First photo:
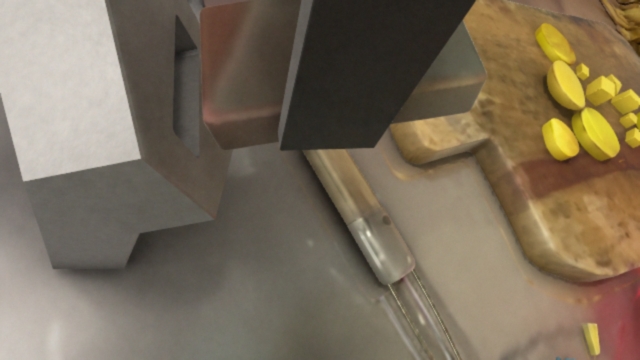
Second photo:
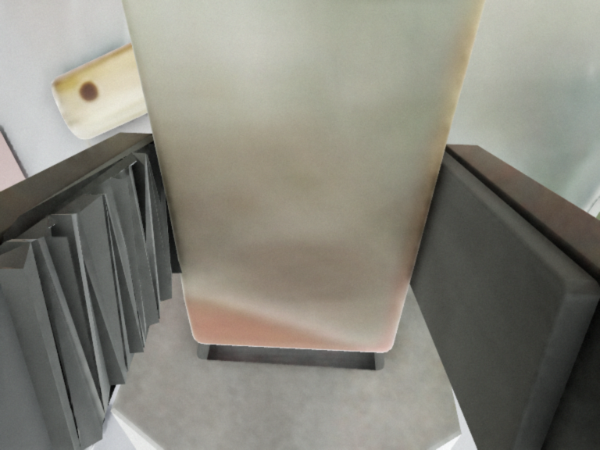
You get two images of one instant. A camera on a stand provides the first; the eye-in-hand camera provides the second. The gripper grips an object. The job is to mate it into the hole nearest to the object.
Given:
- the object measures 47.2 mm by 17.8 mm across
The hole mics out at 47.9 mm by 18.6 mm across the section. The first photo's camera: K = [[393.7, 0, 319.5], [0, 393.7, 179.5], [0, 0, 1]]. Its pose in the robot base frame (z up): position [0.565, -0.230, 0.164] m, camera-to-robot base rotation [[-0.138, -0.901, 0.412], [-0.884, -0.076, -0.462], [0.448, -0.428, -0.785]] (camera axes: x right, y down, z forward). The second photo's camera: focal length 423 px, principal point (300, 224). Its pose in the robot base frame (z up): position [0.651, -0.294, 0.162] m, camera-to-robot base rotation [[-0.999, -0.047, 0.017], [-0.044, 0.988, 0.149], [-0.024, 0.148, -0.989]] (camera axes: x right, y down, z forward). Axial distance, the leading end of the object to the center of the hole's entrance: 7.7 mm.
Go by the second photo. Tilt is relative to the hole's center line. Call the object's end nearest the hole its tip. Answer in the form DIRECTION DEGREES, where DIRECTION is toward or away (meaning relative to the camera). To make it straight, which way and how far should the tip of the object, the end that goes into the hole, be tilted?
away 4.2
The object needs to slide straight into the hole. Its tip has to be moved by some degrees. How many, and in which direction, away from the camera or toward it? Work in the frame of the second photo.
4.2 degrees, away from the camera.
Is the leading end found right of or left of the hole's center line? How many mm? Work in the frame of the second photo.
0 mm
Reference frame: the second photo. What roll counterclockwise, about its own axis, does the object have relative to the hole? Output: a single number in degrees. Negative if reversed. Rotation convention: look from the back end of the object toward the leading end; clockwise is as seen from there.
0.2
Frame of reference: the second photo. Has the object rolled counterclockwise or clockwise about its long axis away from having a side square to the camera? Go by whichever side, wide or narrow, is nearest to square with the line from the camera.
Clockwise
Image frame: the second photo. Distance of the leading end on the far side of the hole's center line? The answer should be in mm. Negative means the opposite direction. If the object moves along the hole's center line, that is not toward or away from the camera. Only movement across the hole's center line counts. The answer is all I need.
-2
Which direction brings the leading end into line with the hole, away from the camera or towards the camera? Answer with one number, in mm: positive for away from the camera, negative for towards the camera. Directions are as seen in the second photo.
2
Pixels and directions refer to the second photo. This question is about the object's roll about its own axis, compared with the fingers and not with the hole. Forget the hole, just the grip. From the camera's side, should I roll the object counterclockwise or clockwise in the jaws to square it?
counterclockwise
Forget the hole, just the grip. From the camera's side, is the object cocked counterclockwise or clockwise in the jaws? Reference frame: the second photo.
clockwise
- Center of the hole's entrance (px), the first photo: (187, 84)
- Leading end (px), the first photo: (207, 78)
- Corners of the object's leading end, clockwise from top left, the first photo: (197, 5), (214, 44), (217, 152), (199, 122)
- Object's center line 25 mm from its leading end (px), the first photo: (283, 66)
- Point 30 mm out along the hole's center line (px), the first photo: (275, 66)
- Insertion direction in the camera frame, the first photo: [-0.98, 0.18, 0.07]
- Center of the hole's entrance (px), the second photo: (291, 332)
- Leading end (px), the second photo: (292, 321)
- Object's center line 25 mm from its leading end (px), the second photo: (294, 246)
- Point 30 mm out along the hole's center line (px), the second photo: (292, 255)
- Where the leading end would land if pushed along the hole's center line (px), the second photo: (292, 337)
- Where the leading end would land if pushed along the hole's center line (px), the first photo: (185, 82)
